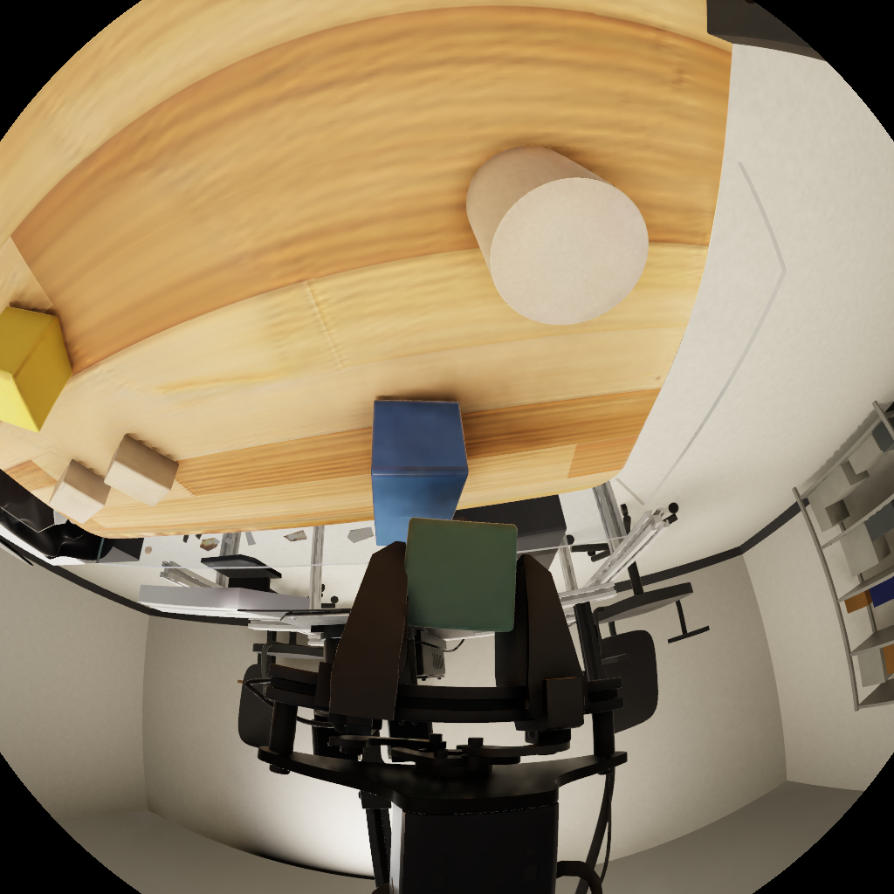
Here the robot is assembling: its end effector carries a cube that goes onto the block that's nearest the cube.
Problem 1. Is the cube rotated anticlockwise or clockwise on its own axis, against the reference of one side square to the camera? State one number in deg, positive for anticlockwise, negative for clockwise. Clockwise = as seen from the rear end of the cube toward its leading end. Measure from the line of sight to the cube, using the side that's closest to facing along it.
-2

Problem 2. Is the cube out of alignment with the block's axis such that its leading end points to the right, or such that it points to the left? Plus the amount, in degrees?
9 degrees right

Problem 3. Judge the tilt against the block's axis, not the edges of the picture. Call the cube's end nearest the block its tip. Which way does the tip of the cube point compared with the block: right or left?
Right

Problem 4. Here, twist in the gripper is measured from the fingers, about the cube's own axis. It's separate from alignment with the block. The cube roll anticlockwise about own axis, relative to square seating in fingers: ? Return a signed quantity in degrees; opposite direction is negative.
+7

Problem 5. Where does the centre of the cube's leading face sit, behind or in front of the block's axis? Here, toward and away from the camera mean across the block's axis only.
In front

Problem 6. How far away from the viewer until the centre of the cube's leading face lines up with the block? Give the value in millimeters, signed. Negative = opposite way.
+13

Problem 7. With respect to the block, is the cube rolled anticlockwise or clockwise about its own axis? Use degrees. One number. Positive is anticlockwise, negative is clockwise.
+7

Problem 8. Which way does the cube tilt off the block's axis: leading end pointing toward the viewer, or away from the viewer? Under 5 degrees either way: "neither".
Toward

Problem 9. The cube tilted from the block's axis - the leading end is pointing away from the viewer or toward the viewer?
Toward

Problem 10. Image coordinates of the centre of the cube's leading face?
(460, 530)

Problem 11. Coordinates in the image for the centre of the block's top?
(414, 517)

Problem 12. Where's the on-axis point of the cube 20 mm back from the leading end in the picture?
(456, 594)

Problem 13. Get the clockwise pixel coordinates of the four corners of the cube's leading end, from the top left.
(408, 515), (518, 523), (501, 542), (415, 535)

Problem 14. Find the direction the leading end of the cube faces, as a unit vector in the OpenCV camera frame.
[0.08, -0.90, 0.42]

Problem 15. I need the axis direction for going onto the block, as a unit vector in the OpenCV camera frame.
[-0.09, -0.81, 0.58]

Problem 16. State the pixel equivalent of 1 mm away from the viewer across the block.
1.2

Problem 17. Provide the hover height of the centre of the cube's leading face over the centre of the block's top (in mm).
12

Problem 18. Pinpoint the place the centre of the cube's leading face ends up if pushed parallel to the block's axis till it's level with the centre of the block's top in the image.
(457, 497)
